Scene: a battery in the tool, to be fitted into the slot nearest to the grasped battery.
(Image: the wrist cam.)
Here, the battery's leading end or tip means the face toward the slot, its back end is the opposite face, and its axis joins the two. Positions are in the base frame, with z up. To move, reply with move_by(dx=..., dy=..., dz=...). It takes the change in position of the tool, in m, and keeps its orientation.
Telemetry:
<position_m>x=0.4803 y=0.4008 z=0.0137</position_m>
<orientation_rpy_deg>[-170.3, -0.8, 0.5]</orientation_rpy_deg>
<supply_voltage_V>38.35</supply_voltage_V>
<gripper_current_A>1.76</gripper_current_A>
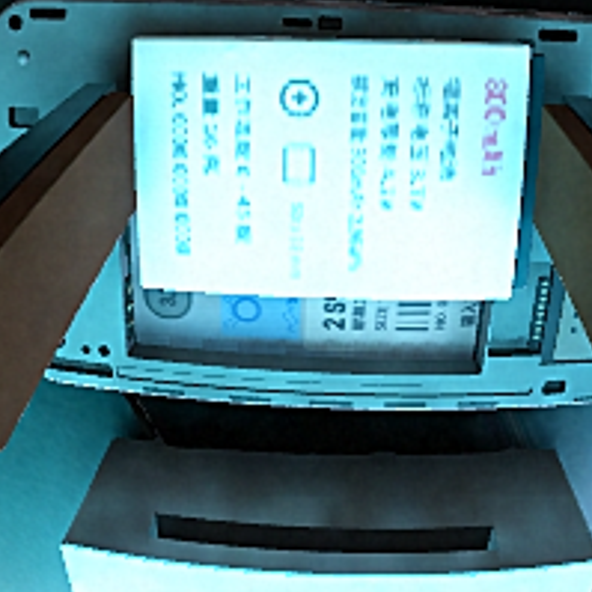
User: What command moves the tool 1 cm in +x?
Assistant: move_by(dx=0.0100, dy=0.0000, dz=0.0000)
